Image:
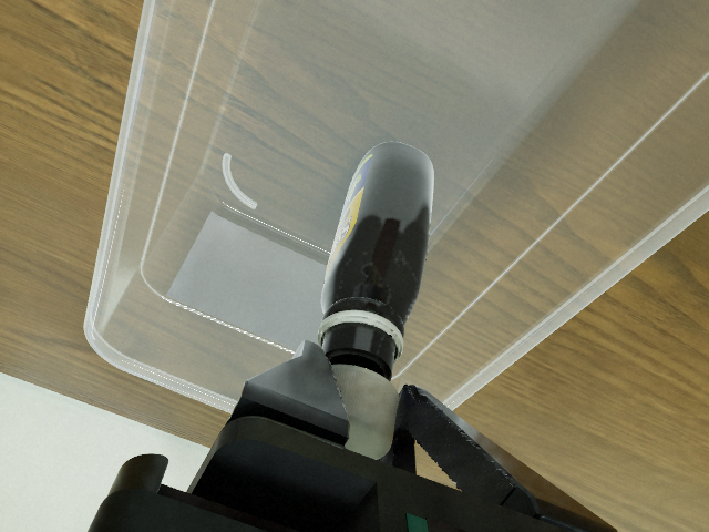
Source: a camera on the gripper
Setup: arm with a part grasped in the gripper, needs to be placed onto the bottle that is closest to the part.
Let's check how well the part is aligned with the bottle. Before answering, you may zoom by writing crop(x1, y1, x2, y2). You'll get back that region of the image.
crop(250, 320, 410, 480)
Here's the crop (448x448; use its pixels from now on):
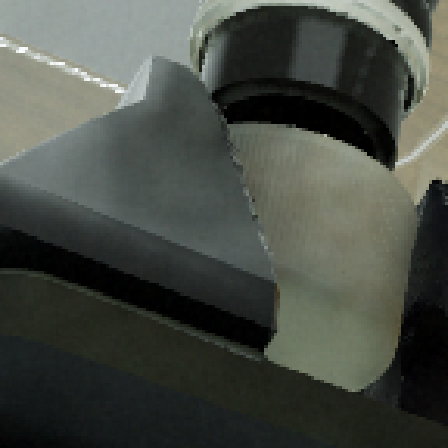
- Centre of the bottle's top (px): (292, 147)
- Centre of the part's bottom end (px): (282, 204)
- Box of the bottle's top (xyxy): [188, 82, 395, 207]
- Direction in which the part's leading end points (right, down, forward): [0.16, -0.68, 0.72]
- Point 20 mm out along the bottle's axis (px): (263, 302)

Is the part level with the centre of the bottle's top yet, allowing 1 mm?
No
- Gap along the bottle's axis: 9.6 mm
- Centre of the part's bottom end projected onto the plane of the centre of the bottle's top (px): (296, 133)

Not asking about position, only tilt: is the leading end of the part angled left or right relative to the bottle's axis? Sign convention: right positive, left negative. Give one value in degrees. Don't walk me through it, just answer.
1

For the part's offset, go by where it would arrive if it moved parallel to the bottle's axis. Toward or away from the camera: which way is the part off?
Toward the camera

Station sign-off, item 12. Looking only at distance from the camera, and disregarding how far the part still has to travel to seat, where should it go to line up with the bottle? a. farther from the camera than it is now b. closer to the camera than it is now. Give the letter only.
a

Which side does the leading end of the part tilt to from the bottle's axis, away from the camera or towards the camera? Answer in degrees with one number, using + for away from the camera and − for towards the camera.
0
